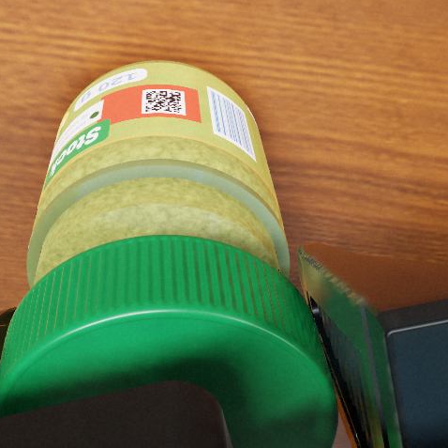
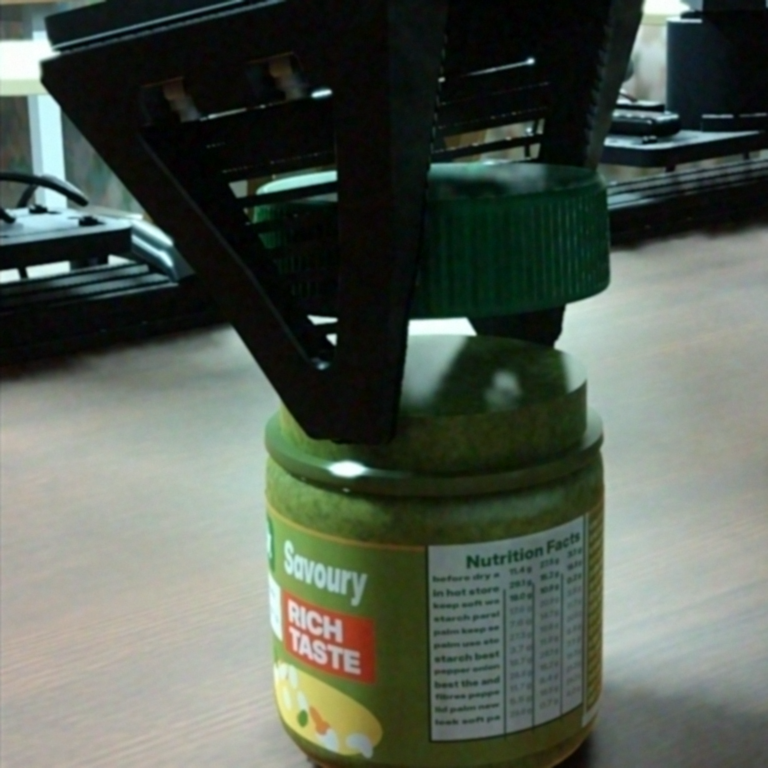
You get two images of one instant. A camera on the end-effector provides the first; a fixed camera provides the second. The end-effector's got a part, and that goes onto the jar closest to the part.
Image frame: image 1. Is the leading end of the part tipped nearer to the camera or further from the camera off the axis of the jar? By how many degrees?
further, 2.7°
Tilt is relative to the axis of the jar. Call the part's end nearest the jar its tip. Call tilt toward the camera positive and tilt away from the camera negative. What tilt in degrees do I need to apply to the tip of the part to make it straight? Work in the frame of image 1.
+2.7°
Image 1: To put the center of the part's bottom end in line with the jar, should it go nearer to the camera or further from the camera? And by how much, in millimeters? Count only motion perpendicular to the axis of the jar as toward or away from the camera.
0 mm
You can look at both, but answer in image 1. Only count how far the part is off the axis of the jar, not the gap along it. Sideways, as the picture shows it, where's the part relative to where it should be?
Too far right
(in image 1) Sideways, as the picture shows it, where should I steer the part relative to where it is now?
Further left
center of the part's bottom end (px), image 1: [162, 360]
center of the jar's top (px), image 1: [158, 307]
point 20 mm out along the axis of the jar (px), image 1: [159, 376]
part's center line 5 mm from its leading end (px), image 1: [163, 378]
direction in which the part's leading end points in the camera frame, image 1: [-0.03, -0.50, 0.86]
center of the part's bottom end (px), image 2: [434, 288]
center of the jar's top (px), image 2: [432, 370]
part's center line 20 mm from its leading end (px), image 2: [429, 181]
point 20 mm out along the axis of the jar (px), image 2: [431, 267]
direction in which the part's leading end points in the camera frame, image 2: [0.05, 0.97, 0.22]
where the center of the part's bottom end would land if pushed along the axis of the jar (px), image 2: [435, 369]
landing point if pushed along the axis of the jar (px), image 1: [161, 307]
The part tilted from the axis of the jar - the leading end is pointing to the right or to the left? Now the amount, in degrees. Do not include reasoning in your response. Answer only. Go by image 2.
right, 1.4°
